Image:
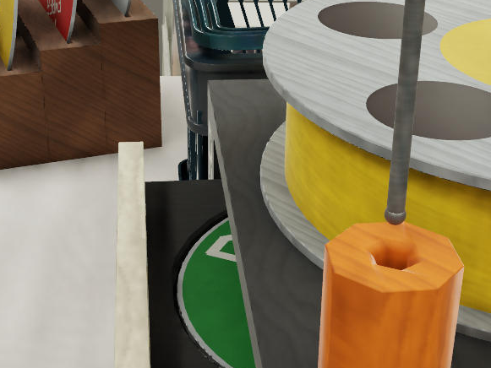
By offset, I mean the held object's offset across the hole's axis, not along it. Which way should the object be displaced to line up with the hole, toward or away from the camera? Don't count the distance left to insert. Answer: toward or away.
away
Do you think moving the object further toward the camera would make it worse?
Yes
